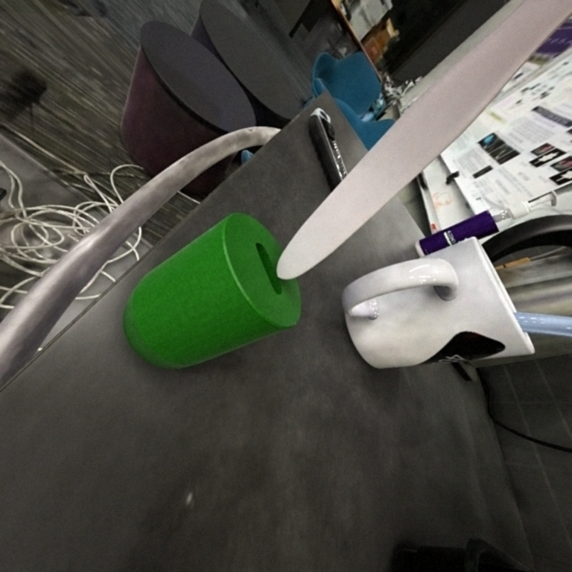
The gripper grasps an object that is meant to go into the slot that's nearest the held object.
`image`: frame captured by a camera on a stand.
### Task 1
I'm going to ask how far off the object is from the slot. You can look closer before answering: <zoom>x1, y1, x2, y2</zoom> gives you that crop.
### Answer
<zoom>250, 130, 440, 320</zoom>
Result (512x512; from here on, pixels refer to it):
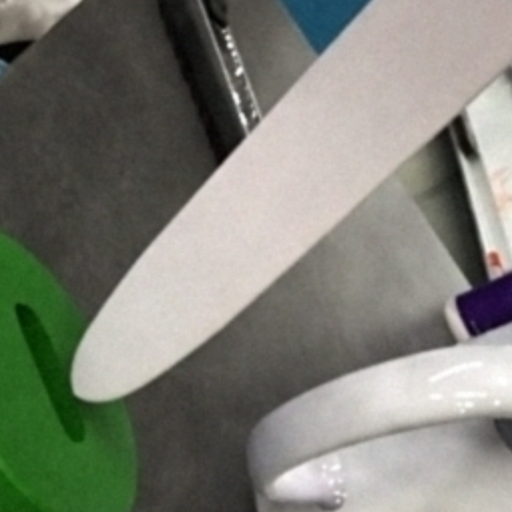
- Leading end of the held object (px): (78, 393)
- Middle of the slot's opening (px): (52, 372)
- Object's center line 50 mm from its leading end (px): (390, 78)
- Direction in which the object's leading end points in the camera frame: [-0.66, 0.64, 0.39]
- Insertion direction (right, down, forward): [-0.83, 0.40, 0.39]
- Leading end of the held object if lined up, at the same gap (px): (58, 368)
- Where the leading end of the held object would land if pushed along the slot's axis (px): (72, 396)
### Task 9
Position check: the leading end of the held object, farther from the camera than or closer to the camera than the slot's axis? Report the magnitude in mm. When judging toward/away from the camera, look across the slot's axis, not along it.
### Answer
Farther, 1.9 mm
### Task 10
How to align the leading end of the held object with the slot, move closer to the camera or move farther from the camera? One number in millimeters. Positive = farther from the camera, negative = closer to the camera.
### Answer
-1.9
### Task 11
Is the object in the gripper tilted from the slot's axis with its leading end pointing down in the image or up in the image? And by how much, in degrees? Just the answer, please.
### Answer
Down, 17.0 degrees
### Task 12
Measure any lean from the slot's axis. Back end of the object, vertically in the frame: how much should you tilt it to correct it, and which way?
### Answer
17.0°, down
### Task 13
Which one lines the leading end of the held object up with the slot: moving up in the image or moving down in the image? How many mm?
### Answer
Up, 4.2 mm
